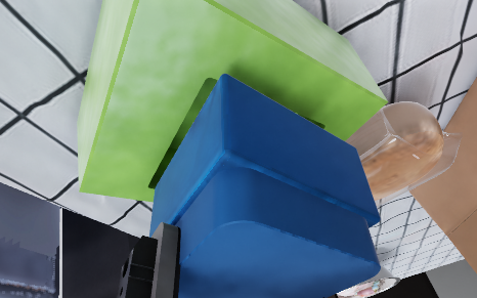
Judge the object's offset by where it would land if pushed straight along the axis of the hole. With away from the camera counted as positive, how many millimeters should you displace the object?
10 mm
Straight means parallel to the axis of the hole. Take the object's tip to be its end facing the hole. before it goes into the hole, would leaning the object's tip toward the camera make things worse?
no
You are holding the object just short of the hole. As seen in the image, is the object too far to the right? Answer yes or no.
Yes
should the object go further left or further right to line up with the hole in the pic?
further left
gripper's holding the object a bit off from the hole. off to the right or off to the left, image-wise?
to the right
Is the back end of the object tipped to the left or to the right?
left
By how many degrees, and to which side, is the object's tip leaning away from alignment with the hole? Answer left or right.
10 degrees, right
